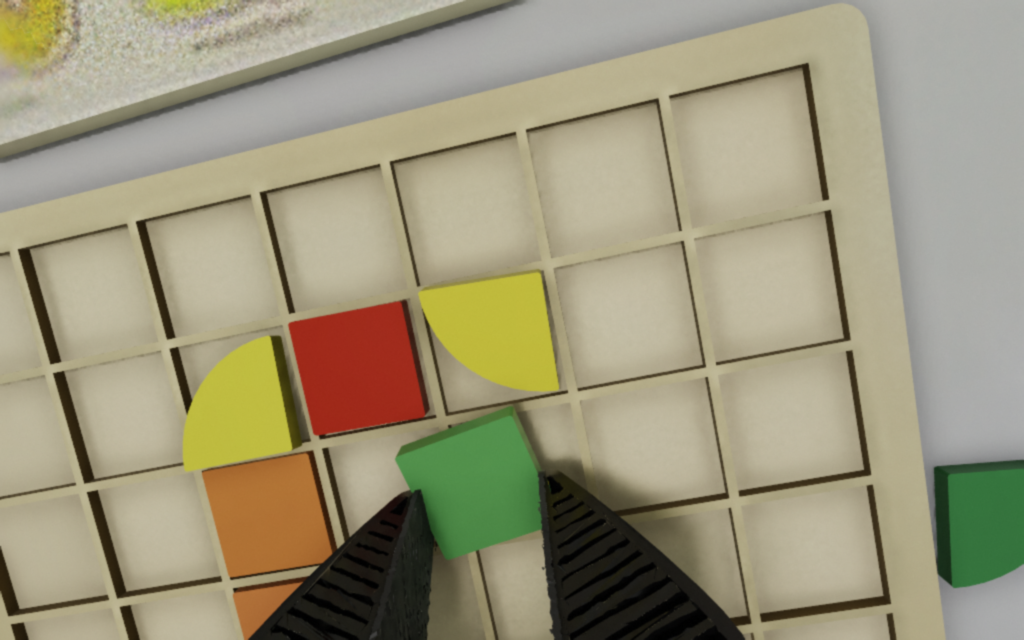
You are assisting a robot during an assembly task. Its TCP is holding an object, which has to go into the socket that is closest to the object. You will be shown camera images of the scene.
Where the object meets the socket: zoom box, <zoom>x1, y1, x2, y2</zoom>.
<zoom>300, 260, 680, 640</zoom>
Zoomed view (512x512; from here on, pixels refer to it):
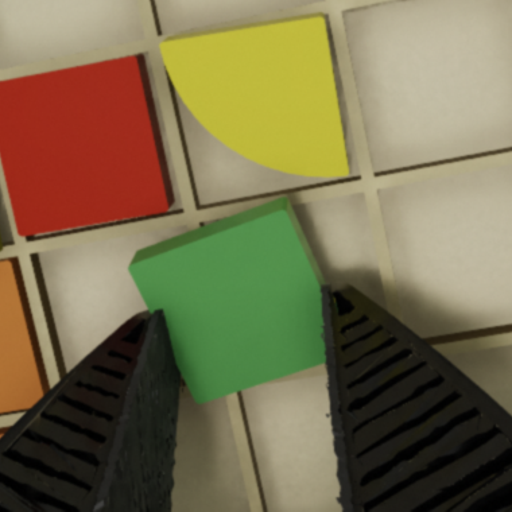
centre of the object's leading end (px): (242, 294)
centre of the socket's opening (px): (297, 286)
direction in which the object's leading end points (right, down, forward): [0.06, -0.26, 0.96]
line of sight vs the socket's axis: 21°
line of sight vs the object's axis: 31°
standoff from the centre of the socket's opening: 0.63 cm
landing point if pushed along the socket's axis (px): (247, 280)
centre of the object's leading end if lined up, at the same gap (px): (294, 301)

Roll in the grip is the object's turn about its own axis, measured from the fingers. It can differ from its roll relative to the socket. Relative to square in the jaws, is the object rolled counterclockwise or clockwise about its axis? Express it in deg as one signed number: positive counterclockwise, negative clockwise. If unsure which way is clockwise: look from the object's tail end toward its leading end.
12

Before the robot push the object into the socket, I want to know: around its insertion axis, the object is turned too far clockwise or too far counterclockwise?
Too far counterclockwise

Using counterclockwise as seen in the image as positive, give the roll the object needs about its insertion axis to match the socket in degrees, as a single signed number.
-10

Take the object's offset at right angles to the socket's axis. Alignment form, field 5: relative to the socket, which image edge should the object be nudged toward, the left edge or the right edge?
Right edge

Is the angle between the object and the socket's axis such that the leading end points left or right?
left

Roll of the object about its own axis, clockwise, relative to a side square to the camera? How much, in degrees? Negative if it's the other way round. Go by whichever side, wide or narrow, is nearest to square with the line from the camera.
-34

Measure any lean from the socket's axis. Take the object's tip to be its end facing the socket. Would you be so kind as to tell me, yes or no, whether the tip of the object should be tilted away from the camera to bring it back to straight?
Yes
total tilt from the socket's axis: 9°
